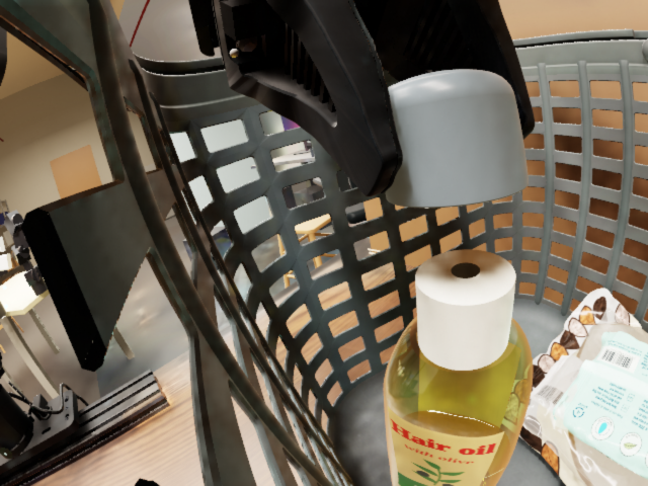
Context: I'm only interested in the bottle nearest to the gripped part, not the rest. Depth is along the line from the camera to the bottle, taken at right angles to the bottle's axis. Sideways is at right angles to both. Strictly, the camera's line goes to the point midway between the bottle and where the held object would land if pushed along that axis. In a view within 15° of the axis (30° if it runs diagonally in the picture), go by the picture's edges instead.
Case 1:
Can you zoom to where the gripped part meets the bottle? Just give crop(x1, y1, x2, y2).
crop(240, 0, 630, 390)
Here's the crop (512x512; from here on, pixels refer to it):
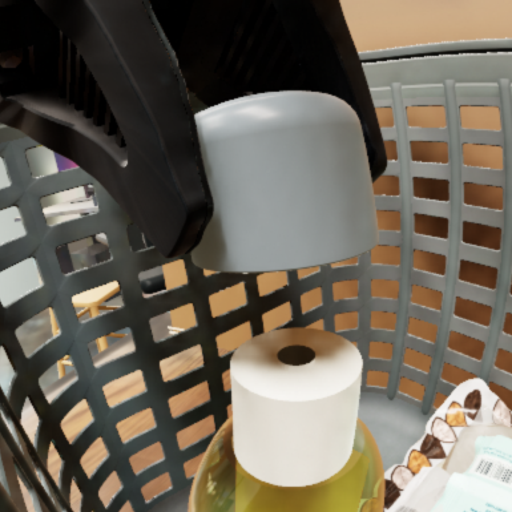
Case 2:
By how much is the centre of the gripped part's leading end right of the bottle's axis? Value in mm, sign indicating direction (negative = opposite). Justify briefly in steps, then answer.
Leading end at x=285, y=245, bottle at x=296, y=354
Gap along the axis ≈ 22.8 mm
Pushed straight on, it lands at x=290, y=357
Its miss has a component of 6.6 px left
Scale that way ≈ 4.83 px/mm
Offset = 6.6 / 4.83 = 1.4 mm
So: -1.4
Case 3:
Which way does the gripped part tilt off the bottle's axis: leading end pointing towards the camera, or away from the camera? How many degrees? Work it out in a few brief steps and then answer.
If it were straight, the gripped part would be seen about 75° from end-on
It's seen about 78° from end-on
Its rear end leans 78 - 75 = 3° away from the camera, so its leading end points towards the camera
So: 3° towards
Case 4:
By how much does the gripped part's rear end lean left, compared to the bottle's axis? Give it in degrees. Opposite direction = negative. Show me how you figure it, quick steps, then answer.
Leading end at x=285, y=245
20 mm back along its center line: x=264, y=132
If it were straight, that would be at x=270, y=131
The difference has a component of 5.9 px left
At about 5.8 px/mm, that's 5.9 / 5.8 = 1.0 mm
Its rear end leans asin(1.0 / 20) = 3° that way, so its leading end points right
So: 3
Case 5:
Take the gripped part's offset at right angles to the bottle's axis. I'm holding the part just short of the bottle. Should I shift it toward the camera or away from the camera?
I should shift it away from the camera.
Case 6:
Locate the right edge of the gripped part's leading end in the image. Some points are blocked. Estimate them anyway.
x=376, y=236
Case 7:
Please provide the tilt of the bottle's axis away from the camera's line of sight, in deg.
59
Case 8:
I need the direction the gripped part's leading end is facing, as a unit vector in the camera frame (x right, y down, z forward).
[0.24, 0.92, 0.31]
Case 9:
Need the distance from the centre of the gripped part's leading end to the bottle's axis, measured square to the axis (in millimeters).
1.7
